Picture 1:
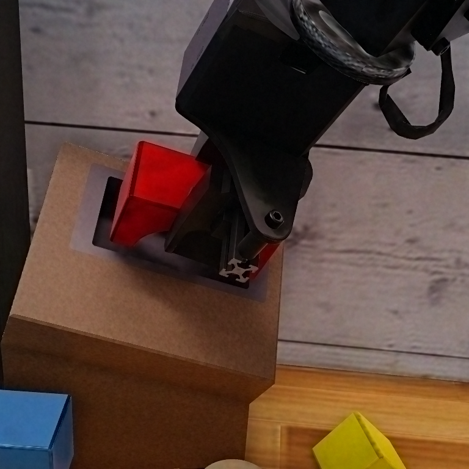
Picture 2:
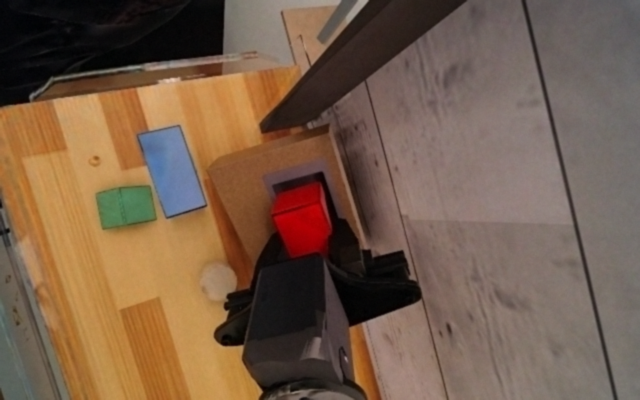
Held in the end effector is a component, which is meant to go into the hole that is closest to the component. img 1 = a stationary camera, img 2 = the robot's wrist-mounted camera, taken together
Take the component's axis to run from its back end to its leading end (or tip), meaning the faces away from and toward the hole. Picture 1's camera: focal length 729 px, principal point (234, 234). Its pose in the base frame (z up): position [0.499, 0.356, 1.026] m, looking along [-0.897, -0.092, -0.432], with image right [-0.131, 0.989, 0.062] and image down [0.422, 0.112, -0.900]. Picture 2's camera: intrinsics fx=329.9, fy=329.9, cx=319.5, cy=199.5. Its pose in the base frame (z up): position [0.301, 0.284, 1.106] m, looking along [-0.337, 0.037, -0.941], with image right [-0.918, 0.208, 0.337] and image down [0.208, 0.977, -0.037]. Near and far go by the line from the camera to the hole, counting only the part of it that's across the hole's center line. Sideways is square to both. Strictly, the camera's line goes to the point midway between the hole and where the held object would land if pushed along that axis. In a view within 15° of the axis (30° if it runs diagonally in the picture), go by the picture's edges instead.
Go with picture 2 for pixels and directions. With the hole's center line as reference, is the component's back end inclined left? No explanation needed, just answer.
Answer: No
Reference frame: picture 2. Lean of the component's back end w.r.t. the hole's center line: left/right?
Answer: Right
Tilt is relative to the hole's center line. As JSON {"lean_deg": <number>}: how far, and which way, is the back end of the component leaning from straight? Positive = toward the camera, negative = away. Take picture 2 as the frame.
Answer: {"lean_deg": 2.7}
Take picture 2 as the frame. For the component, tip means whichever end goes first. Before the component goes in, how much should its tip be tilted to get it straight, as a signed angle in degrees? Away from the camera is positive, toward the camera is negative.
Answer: -2.7°
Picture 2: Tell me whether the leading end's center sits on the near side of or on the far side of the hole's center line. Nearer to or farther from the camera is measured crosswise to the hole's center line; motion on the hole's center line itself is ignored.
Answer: Far side
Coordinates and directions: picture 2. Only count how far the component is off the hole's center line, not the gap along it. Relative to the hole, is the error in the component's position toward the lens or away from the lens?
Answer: Away from the lens
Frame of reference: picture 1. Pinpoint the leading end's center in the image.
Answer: (187, 232)
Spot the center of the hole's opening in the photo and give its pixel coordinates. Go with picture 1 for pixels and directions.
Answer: (178, 232)
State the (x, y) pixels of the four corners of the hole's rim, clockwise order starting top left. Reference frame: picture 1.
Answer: (108, 175), (255, 221), (248, 289), (91, 244)
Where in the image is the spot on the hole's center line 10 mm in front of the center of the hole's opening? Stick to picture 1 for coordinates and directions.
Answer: (186, 220)
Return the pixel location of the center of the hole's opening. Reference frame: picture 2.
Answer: (312, 221)
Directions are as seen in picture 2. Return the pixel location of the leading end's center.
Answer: (313, 227)
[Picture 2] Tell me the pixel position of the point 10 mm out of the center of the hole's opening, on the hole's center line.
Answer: (311, 229)
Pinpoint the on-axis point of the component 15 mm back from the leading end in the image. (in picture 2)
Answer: (312, 239)
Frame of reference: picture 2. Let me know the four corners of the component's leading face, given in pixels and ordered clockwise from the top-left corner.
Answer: (276, 194), (320, 180), (347, 258), (307, 269)
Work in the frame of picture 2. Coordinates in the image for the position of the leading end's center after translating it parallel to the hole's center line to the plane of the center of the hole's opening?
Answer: (313, 225)
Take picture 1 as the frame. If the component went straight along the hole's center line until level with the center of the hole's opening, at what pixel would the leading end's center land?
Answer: (185, 235)
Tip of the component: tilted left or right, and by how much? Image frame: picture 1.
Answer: Right by 2.4°
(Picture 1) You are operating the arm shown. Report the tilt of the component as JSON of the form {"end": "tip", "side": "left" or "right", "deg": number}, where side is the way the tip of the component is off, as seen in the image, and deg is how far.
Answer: {"end": "tip", "side": "right", "deg": 2.4}
